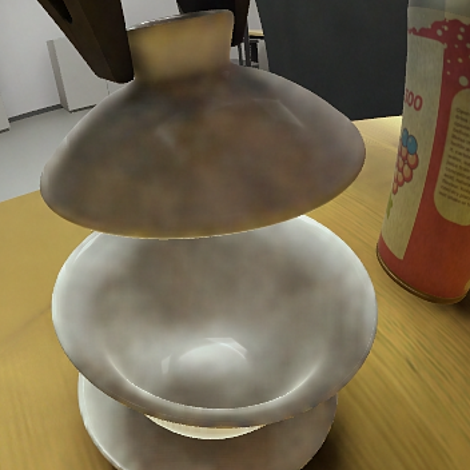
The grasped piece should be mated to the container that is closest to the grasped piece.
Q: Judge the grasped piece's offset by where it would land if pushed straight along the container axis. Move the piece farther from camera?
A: No
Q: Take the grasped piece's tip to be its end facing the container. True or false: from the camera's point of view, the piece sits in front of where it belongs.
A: False
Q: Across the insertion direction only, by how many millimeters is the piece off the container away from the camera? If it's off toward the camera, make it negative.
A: +6 mm
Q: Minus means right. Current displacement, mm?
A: 4 mm
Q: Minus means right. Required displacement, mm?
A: -4 mm
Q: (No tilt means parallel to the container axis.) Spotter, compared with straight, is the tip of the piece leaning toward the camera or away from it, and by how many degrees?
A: Away from the camera, 4°
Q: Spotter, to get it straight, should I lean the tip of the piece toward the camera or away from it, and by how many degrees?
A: Toward the camera, 4°
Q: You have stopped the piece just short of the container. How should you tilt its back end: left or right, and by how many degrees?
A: Right, 6°
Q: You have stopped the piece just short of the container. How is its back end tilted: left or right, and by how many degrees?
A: Left, 6°
